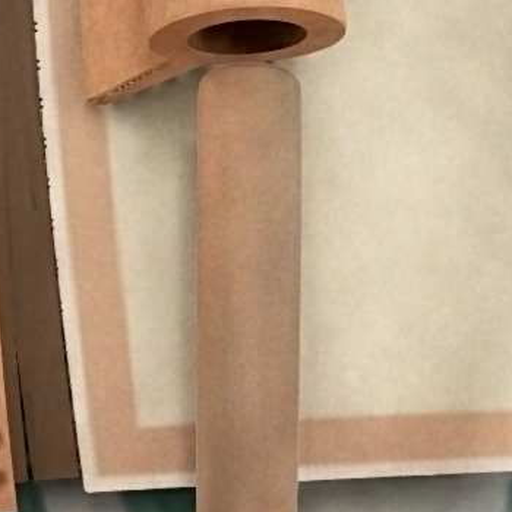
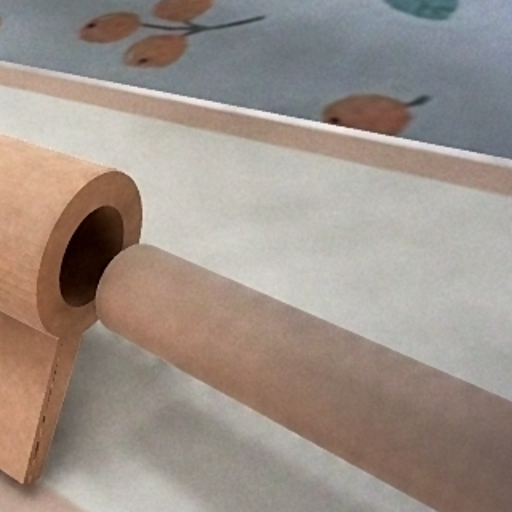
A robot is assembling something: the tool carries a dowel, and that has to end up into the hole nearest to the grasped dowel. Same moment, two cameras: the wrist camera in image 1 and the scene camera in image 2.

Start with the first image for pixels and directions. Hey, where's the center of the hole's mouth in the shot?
(247, 38)

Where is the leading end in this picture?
(250, 65)

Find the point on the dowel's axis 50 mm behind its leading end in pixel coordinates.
(247, 368)

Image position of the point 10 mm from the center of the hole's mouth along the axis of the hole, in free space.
(251, 97)

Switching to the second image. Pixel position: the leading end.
(113, 279)

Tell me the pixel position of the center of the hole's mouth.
(93, 257)

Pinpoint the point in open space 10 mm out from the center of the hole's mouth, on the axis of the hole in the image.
(141, 277)

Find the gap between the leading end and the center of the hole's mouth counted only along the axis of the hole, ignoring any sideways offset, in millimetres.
3.5 mm

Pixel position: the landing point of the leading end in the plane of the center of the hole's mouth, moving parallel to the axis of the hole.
(97, 272)

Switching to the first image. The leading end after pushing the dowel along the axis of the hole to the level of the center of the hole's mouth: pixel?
(248, 45)

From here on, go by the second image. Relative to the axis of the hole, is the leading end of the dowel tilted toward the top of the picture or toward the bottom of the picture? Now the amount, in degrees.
Up, 3 degrees

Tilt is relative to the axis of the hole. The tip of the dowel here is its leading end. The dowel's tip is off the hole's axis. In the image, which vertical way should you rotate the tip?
Down

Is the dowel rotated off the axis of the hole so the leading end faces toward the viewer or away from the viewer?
Away

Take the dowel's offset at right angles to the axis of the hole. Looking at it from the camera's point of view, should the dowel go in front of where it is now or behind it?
front

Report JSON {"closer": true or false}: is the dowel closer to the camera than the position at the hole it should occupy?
{"closer": false}

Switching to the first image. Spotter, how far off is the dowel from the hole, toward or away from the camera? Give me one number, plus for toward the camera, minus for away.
-4.3 mm

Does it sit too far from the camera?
Yes.

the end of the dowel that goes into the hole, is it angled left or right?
right

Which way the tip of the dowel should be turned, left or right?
It should be turned to the left.
